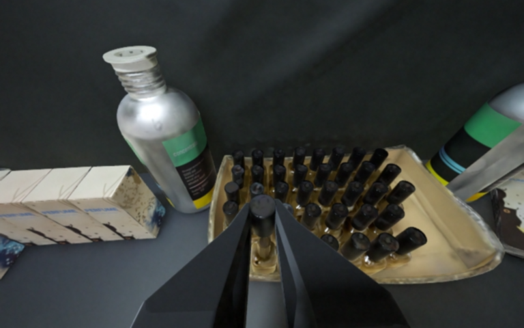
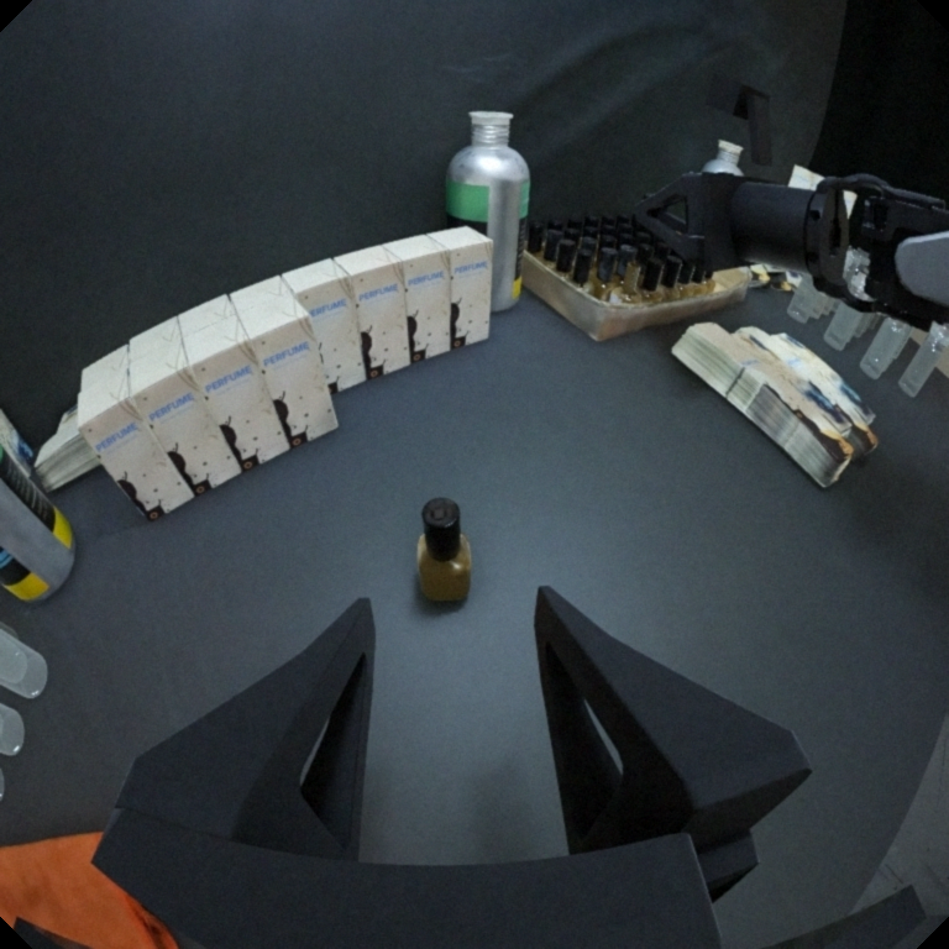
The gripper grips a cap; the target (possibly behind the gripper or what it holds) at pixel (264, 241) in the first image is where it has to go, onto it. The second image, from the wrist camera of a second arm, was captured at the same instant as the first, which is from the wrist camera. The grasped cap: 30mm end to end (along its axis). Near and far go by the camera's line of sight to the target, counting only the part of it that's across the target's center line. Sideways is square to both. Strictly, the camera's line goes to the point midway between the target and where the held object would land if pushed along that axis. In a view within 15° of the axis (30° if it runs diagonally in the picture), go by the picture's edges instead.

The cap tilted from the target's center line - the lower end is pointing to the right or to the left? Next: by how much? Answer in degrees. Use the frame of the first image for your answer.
Right, 1.8 degrees

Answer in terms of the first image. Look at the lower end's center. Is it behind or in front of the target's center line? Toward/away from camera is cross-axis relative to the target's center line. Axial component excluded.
In front

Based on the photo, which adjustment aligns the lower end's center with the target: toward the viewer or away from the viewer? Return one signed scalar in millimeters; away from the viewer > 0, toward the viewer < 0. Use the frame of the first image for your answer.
4.4
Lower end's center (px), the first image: (263, 226)
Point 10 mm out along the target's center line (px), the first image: (264, 236)
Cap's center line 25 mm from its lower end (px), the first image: (262, 208)
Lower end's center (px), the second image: (646, 227)
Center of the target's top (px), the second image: (634, 265)
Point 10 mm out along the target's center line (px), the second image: (636, 255)
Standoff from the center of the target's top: 39.3 mm
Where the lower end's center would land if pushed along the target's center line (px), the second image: (637, 267)
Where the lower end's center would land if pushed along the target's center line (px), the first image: (263, 246)
